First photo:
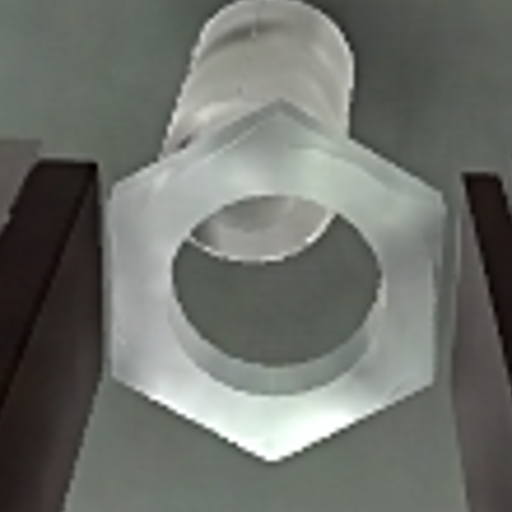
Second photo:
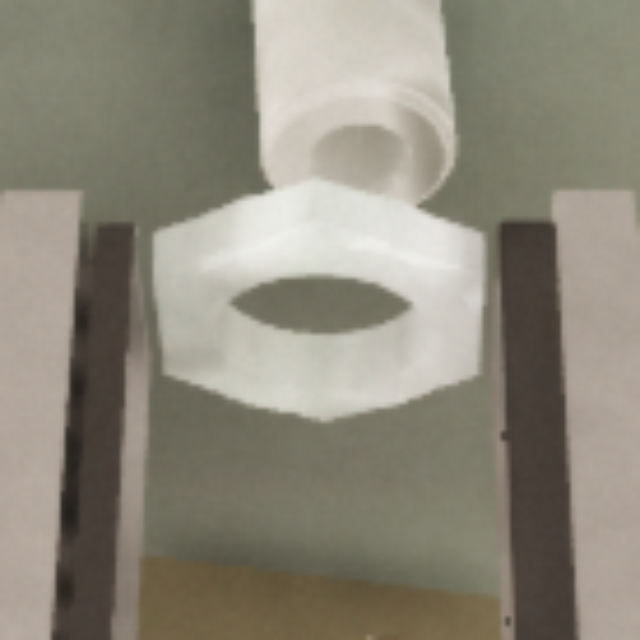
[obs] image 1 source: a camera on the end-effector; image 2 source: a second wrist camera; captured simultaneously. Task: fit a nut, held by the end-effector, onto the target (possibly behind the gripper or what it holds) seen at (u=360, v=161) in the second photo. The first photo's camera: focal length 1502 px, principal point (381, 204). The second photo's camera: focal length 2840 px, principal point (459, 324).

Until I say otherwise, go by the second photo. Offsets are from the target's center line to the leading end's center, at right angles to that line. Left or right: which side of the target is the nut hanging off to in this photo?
left
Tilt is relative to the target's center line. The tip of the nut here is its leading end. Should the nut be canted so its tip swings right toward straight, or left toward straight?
Left
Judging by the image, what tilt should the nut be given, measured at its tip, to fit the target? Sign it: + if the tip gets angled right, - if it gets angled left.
-4°
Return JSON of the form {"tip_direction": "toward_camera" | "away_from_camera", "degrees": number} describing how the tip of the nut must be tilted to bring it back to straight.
{"tip_direction": "away_from_camera", "degrees": 9}
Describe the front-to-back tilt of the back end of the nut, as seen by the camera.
Leaning away from the camera
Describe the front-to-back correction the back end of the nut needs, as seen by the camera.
Leaning toward the camera
